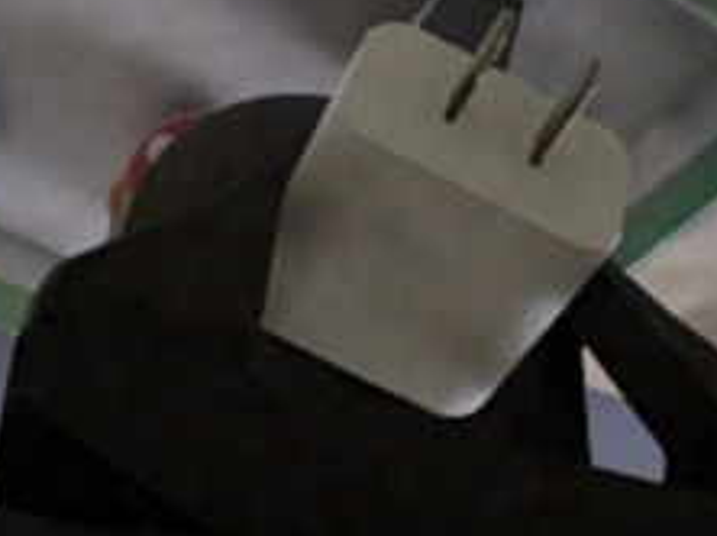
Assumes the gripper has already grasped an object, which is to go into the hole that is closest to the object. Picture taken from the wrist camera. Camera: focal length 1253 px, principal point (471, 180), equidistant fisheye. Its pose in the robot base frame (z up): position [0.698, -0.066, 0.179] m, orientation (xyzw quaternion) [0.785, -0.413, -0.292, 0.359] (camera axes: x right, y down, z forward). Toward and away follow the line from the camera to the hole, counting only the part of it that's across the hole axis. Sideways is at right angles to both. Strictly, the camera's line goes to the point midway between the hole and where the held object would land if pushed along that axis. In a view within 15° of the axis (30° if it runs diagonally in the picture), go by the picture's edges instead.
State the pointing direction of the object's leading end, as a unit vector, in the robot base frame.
[-0.97, -0.09, 0.22]

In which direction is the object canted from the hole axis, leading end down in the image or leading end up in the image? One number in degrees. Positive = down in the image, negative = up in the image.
11

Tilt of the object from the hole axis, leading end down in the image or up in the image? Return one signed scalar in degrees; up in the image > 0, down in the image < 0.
-11

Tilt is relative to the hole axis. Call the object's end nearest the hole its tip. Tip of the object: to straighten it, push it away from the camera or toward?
Away

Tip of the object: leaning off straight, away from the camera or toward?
Toward

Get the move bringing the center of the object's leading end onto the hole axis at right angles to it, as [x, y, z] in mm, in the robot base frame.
[0.0, 2.1, -3.7]

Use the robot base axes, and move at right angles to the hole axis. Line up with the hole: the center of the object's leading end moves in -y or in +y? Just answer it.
+y

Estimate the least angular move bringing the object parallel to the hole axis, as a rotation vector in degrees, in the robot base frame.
[0, -13, -5]

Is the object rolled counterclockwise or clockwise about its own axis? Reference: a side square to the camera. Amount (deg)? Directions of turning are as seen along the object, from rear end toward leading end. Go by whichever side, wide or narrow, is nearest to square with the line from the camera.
Counterclockwise, 10°

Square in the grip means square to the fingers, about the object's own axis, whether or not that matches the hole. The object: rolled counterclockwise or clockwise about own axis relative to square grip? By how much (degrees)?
Clockwise, 9°
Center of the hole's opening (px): (349, 300)
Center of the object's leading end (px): (372, 312)
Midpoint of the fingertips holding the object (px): (412, 223)
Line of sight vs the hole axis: 33°
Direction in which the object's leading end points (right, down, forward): [-0.43, 0.64, 0.64]
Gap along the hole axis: 6 mm
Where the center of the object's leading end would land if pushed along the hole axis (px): (356, 325)
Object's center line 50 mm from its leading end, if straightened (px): (546, 167)
